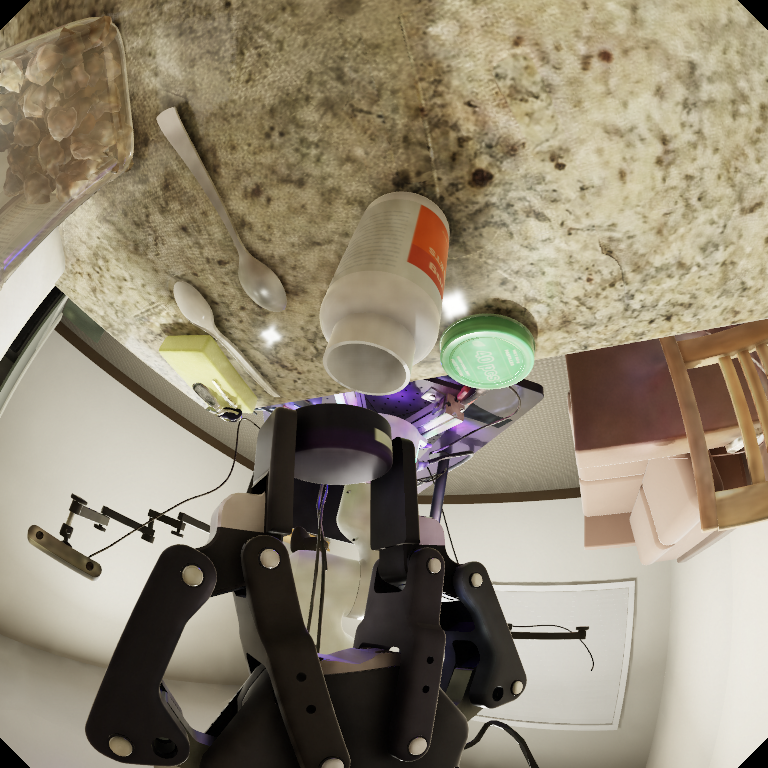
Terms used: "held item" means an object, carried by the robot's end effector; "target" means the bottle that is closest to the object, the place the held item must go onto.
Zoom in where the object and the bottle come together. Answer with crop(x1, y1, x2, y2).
crop(240, 280, 440, 480)
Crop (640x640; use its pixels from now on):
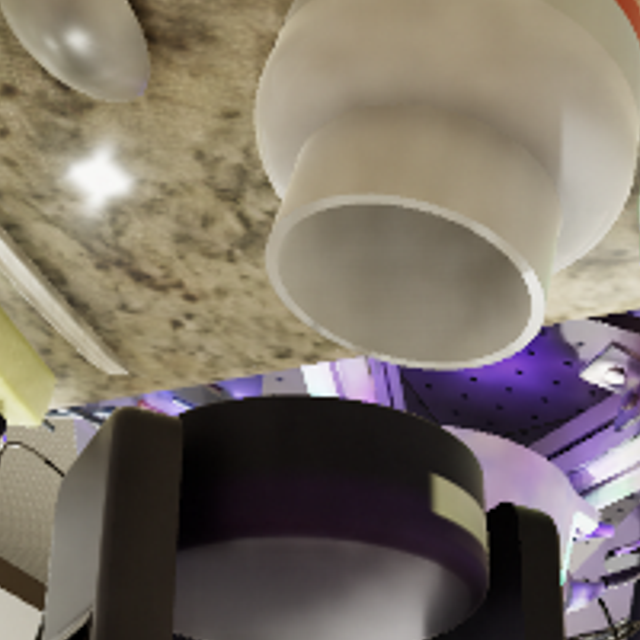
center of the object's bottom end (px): (303, 482)
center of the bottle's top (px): (402, 289)
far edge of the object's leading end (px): (288, 550)
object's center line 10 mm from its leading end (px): (301, 565)
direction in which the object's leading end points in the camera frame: [-0.04, -0.84, 0.55]
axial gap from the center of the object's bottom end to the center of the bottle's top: 25.1 mm
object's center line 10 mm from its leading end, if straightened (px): (280, 563)
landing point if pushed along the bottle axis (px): (356, 300)
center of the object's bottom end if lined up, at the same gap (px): (352, 476)
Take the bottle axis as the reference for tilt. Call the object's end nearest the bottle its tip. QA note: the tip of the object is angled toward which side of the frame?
Left
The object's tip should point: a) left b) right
b
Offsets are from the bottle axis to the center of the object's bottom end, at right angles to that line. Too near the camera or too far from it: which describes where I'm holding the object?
Too far from it.
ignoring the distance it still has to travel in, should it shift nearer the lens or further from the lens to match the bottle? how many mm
nearer the lens, 4.9 mm
